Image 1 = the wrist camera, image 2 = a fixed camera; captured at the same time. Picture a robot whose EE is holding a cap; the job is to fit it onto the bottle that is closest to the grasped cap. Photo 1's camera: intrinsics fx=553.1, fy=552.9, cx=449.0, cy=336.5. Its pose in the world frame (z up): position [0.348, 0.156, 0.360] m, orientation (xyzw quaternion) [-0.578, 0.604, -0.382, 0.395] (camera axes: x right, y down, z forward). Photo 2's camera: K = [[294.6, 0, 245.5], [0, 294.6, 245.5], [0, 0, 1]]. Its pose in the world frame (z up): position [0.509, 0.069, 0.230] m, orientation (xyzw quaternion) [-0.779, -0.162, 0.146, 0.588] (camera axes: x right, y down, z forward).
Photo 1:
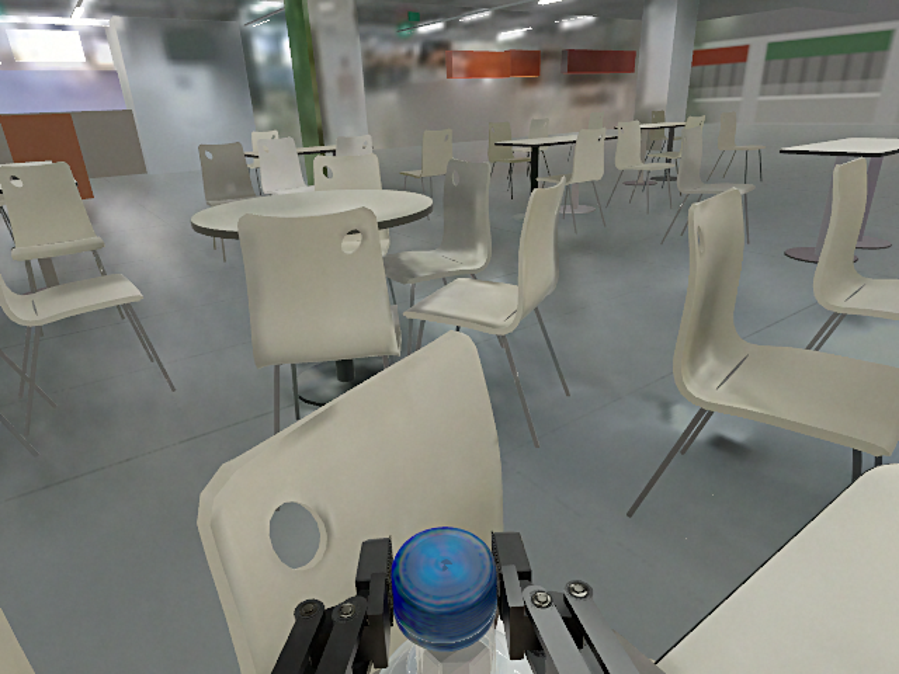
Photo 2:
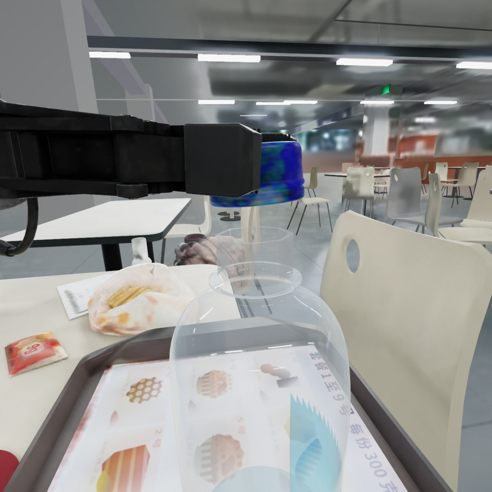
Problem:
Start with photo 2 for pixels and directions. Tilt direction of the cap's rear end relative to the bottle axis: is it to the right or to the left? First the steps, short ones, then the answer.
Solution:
Bottom at [257, 200]
10 mm back along its center line: [254, 169]
If it were straight, that would be at [256, 169]
The difference has a component of 1.8 px to the left
At about 3.07 px/mm, that's 1.8 / 3.07 = 0.6 mm
Its rear end leans asin(0.6 / 10) = 3° that way, so its bottom points to the right
Final answer: left
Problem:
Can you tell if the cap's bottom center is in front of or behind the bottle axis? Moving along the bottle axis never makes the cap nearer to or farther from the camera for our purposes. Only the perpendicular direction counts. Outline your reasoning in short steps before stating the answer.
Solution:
Photo 2: bottom at [257, 200], bottle at [254, 234]
Photo 1: bottom at [445, 603], bottle at [455, 629]
Let g be the gap along the axis, d the offset away from photo 2's camera, and s the offset to the right in photo 2
s ≈ 1.3 mm
In photo 2 it looks 11.2 mm out along the axis: 0.97 g + 0.23 d = 11.2
In photo 1 it looks -2.8 mm across the axis (right is positive): -0.92 d - 0.39 s = -2.8
Solving: g = 11.0 mm, d = 2.5 mm
Final answer: behind
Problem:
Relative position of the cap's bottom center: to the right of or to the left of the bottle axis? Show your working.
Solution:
Bottom at [257, 200], bottle at [254, 234]
Gap along the axis ≈ 11.0 mm
Pushed straight on, it lands at [257, 232]
Its miss has a component of 3.8 px to the right
Scale that way ≈ 2.93 px/mm
Offset = 3.8 / 2.93 = 1.3 mm
Final answer: right
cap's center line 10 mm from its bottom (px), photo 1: [444, 580]
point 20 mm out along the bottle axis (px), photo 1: [453, 582]
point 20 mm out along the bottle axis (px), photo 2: [252, 172]
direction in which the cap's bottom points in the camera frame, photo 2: [0.09, 0.96, 0.26]
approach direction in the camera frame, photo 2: [0.04, 0.96, 0.27]
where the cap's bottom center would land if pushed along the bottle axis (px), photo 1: [446, 629]
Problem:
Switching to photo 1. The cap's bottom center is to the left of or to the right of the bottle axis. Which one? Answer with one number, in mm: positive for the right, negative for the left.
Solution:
-2.8
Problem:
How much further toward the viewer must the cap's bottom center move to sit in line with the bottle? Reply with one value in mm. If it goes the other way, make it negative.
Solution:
0.3
